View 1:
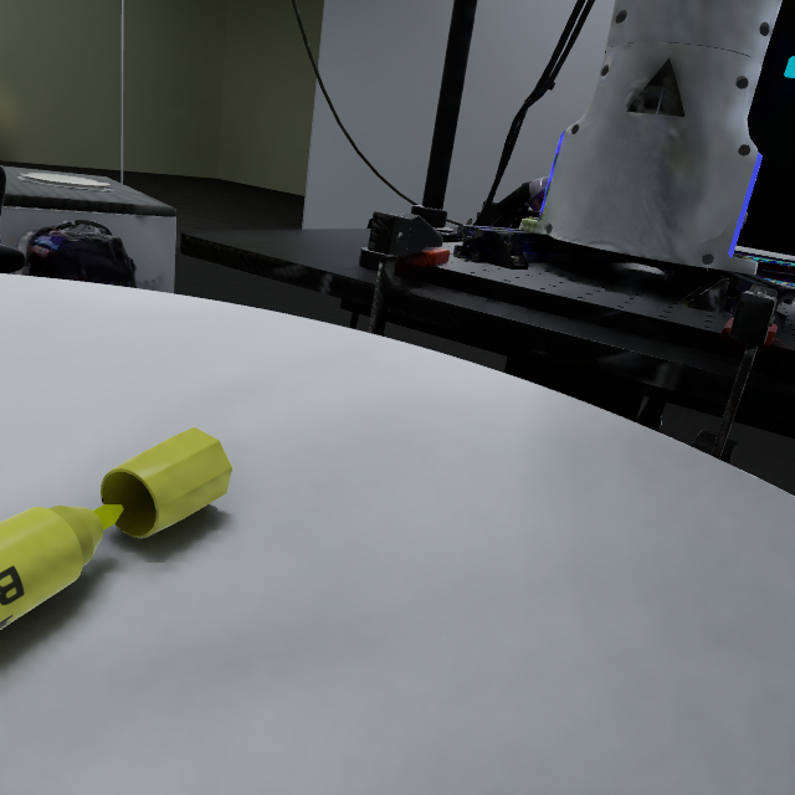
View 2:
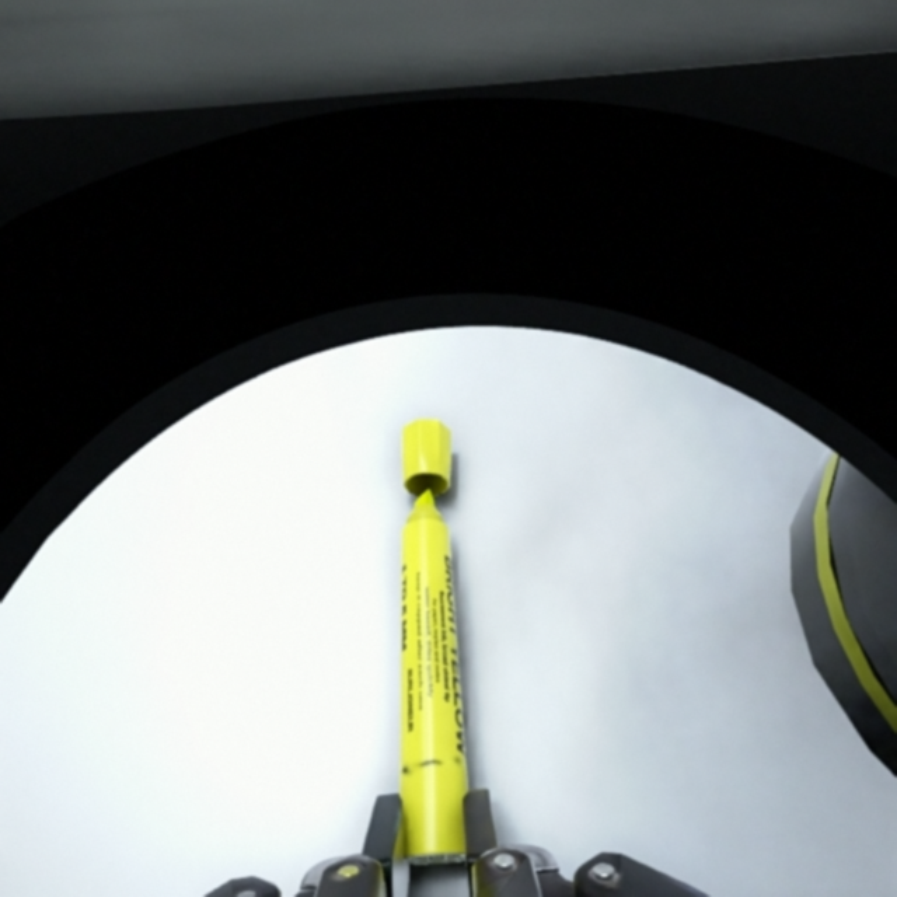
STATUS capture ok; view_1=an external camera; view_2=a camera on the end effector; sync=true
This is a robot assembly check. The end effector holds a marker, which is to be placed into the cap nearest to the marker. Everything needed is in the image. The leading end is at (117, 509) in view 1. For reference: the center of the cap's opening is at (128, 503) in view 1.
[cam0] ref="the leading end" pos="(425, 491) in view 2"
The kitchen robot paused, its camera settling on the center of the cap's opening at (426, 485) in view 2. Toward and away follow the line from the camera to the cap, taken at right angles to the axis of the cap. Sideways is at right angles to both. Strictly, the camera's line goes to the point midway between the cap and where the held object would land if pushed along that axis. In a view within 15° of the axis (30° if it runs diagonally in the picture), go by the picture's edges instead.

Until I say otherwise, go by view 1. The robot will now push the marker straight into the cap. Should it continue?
Yes. It's lined up and straight, so guide it straight in.
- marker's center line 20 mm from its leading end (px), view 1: (32, 556)
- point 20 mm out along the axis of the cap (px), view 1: (46, 549)
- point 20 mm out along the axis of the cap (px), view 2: (427, 534)
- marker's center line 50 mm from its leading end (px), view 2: (429, 628)
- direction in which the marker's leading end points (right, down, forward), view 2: [-0.05, -0.78, 0.62]
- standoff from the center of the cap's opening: 2.6 mm
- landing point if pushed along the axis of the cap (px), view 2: (425, 485)
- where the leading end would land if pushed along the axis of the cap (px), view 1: (126, 504)

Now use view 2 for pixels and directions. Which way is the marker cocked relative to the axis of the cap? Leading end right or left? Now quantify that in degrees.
left, 1.0°

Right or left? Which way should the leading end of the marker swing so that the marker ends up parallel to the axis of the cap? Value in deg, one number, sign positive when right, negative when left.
1.0
